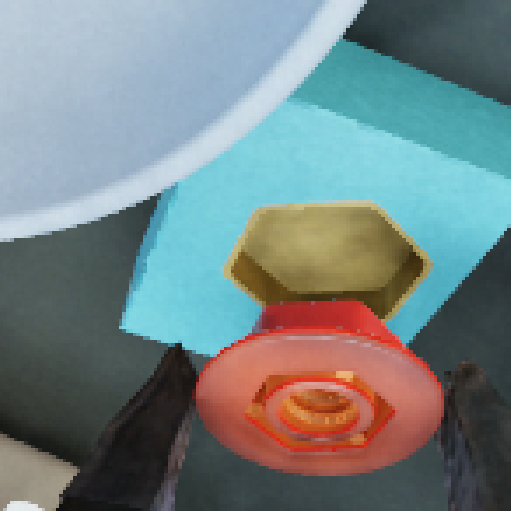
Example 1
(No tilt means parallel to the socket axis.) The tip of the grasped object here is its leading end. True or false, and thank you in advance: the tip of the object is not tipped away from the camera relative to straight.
False
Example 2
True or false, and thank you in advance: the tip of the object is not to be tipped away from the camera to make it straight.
True
